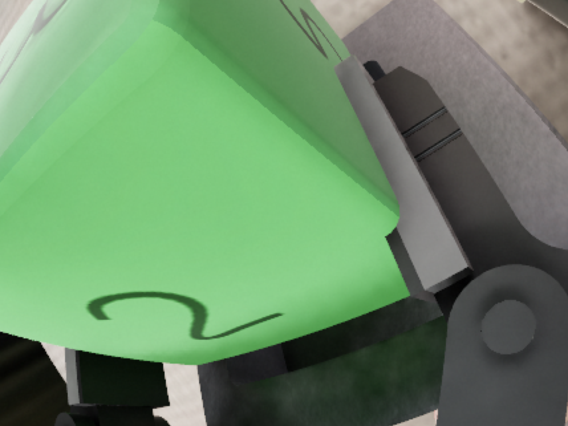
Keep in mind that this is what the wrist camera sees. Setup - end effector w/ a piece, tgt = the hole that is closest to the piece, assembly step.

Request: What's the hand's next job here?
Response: Swing the piece's rear end 5.0° farther from the camera, pivoting on its leading end. Move the piece 4.4 mm closer to the camera. Then guide it straight in.
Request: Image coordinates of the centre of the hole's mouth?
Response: (306, 217)
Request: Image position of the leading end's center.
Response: (271, 200)
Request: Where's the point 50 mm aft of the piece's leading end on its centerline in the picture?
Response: (106, 99)
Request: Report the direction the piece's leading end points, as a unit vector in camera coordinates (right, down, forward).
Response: [0.51, 0.48, 0.71]
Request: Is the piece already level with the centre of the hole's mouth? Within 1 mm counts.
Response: No
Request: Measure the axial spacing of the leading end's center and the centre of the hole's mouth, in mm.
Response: 10.0 mm
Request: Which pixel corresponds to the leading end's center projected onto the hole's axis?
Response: (282, 204)
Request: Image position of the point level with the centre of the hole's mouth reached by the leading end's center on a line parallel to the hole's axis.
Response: (295, 213)
